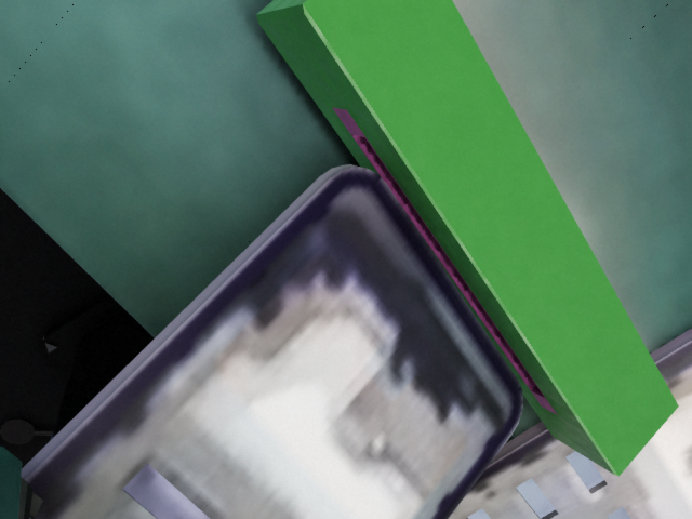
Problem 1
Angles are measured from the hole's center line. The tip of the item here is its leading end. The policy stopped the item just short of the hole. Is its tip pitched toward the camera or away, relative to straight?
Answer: Its tip is pitched away from the camera.
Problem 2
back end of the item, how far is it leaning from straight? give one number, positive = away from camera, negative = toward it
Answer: -6.7°
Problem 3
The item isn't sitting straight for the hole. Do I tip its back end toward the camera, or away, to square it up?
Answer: Away
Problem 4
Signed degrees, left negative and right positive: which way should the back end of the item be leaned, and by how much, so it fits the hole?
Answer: -3.3°
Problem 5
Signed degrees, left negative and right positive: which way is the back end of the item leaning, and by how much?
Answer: +3.3°
